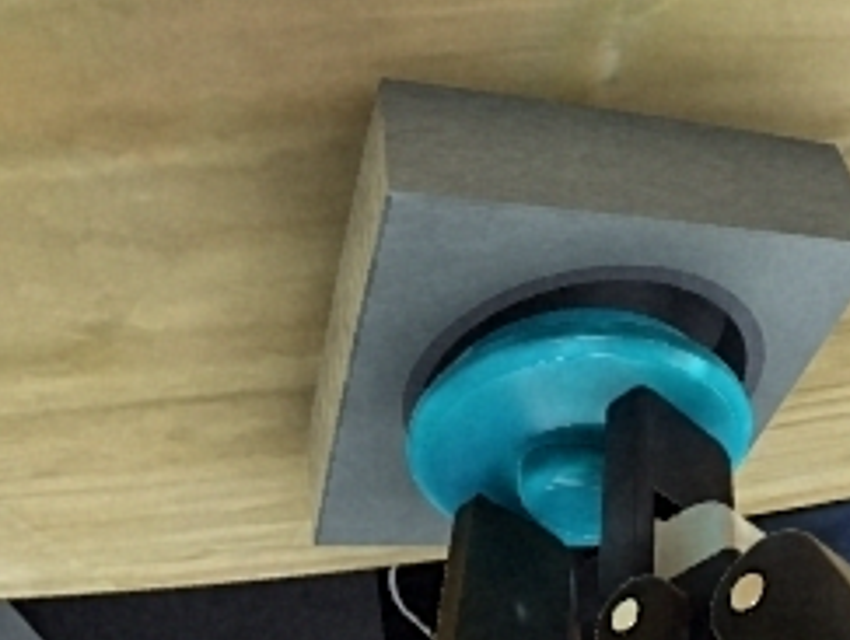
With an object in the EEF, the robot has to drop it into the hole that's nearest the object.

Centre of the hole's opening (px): (586,396)
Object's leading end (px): (574,404)
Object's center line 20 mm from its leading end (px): (587,503)
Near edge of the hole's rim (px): (562,286)
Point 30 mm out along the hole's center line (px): (623,547)
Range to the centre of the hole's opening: 18.4 cm
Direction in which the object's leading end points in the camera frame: [-0.16, -0.71, 0.69]
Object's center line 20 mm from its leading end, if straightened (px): (598,505)
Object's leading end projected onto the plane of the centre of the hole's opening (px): (571,389)
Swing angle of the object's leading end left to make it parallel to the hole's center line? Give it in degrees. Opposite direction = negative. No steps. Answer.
5
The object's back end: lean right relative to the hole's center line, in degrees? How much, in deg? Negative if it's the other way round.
-5
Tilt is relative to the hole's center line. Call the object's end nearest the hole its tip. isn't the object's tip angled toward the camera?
no
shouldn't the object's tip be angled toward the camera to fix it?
yes
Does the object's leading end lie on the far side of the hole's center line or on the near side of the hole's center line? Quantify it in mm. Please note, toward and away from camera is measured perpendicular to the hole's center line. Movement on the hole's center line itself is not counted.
Near side, 3.1 mm
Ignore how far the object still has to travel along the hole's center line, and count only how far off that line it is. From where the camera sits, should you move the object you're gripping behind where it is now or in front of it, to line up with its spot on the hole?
Behind
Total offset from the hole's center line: 3.8 mm
